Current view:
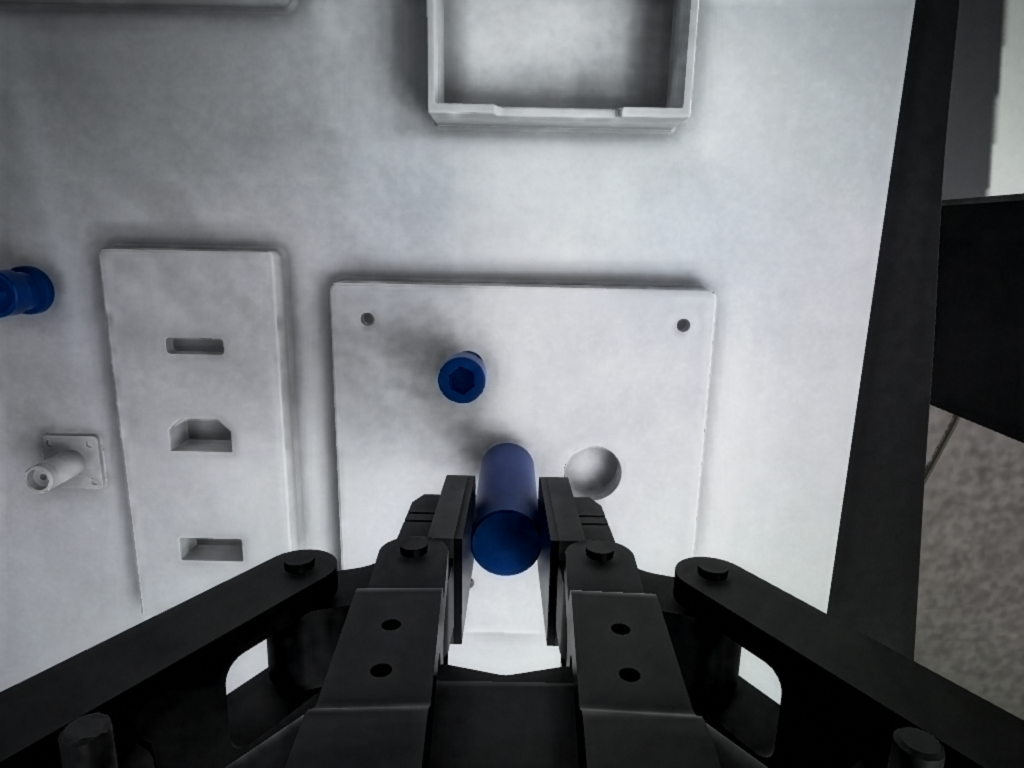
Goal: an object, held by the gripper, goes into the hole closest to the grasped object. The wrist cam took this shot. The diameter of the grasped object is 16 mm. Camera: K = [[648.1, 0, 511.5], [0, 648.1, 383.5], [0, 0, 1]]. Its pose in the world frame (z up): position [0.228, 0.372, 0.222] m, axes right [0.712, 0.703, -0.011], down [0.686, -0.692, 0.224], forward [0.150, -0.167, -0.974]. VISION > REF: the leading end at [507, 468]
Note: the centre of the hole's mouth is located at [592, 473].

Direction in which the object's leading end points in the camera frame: [0.00, -0.22, 0.98]
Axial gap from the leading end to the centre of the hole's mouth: 0.3 cm

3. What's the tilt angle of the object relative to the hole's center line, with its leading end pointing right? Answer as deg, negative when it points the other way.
-0.7
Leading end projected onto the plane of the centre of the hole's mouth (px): [507, 464]

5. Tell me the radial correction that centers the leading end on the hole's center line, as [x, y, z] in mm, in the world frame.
[20.2, 16.1, 0.0]

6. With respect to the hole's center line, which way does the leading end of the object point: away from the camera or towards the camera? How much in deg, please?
0.3 degrees away

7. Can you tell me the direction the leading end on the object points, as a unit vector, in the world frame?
[0.00, -0.01, -1.00]
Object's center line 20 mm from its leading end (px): [506, 494]

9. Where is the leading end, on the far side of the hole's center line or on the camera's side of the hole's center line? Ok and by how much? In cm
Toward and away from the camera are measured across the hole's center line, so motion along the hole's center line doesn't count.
0.6 cm to the camera's side

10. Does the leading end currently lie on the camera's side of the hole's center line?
Yes

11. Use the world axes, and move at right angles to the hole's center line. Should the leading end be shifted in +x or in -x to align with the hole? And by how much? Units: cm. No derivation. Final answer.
2.0 cm +x
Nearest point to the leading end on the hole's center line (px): [593, 477]
